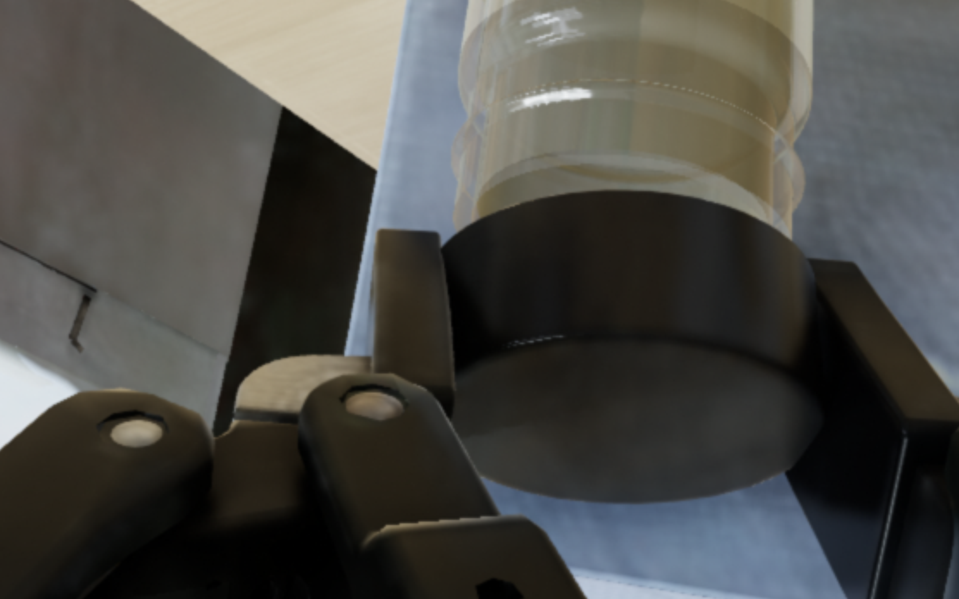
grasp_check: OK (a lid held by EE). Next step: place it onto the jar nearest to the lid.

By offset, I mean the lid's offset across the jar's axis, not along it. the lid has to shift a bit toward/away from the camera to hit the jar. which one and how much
toward, 2 mm
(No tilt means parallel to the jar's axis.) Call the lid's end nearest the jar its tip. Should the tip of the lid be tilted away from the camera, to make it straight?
No
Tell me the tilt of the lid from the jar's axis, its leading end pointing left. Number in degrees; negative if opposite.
5.4
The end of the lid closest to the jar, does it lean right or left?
It leans left.
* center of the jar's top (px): (618, 237)
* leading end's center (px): (616, 292)
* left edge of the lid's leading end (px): (424, 289)
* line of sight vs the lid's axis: 60.6°
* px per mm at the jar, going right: 9.3
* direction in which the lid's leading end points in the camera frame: [0.07, -0.79, 0.60]
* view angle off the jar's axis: 63.6°
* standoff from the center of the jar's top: 6 mm
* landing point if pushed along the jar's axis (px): (619, 246)
